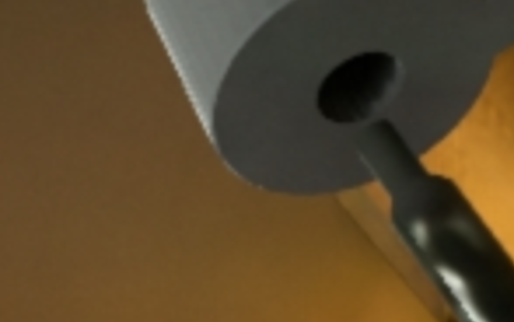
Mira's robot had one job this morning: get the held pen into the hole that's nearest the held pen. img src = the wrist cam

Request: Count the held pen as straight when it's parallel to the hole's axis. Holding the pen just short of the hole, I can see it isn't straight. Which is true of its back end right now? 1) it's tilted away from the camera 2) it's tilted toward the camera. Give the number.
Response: 1
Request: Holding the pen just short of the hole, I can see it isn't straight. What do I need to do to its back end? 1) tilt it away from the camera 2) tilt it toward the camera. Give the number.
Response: 2
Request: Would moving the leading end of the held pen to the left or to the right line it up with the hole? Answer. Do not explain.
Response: Right
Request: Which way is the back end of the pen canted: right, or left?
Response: It's canted right.
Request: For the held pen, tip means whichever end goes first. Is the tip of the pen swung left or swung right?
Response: It's swung left.
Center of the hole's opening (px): [360, 88]
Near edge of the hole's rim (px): [344, 60]
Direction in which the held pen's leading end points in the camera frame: [-0.54, -0.72, 0.43]
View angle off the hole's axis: 50°
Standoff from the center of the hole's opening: 8.2 mm
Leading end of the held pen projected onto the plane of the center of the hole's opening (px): [350, 95]
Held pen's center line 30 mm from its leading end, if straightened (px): [471, 306]
